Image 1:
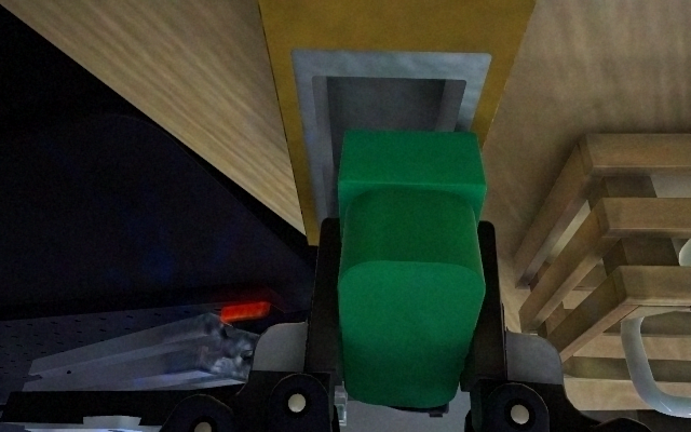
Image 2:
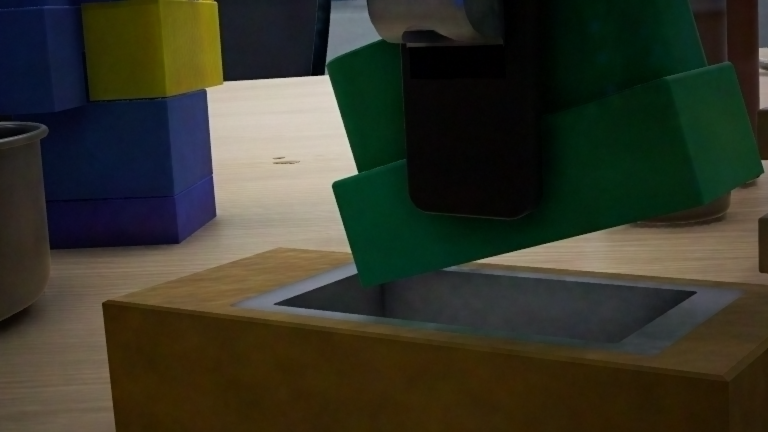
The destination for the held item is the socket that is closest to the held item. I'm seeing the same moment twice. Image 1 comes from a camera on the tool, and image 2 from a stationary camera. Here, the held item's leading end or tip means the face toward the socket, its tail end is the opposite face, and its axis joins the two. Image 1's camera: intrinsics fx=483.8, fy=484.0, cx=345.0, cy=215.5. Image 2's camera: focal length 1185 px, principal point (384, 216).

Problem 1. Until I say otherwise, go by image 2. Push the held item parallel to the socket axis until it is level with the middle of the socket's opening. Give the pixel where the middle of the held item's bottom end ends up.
(560, 295)
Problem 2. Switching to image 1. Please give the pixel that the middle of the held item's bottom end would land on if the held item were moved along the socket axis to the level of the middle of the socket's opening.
(403, 191)
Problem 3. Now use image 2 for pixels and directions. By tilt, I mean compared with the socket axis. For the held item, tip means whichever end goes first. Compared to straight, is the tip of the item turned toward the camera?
Yes
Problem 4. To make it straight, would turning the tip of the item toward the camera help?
No
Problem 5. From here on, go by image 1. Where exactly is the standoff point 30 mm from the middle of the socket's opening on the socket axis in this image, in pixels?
(379, 269)
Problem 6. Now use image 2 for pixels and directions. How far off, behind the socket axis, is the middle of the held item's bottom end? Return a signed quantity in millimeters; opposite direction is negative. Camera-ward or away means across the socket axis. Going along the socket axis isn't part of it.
0.0
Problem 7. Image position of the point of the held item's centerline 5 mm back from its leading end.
(549, 203)
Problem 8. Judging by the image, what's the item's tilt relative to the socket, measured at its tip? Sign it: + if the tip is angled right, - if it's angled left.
14°
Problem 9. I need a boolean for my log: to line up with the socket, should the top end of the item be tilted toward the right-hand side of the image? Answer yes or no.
yes
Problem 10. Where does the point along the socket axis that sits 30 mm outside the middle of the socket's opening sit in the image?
(470, 122)
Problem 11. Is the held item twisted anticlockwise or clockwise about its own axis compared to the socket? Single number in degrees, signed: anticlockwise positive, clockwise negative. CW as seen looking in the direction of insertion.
1
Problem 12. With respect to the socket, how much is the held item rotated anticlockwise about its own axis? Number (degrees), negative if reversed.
1
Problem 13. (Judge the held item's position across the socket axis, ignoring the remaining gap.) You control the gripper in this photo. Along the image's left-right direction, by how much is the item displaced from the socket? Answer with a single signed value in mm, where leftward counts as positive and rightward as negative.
-13.6 mm
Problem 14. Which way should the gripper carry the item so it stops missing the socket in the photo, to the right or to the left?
It should carry it to the left.
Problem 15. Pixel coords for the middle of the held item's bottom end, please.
(557, 231)
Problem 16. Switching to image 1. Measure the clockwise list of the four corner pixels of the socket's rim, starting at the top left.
(311, 75), (467, 79), (429, 226), (328, 222)
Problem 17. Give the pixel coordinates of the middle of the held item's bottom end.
(403, 224)
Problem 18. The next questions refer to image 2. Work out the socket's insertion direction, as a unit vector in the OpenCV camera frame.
[0.07, 0.98, 0.17]
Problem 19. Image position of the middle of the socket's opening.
(479, 298)
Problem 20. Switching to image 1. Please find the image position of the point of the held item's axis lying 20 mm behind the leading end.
(403, 281)
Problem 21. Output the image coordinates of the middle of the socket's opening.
(382, 166)
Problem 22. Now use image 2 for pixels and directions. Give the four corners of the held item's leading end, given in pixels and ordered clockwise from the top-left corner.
(360, 288), (450, 251), (766, 171), (703, 205)
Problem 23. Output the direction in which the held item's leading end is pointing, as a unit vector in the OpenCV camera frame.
[0.29, 0.96, 0.02]
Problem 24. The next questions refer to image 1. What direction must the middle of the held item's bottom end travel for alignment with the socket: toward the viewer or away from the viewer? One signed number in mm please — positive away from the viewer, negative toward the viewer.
-12.3
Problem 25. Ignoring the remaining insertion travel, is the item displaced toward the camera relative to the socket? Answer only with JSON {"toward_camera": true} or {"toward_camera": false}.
{"toward_camera": false}
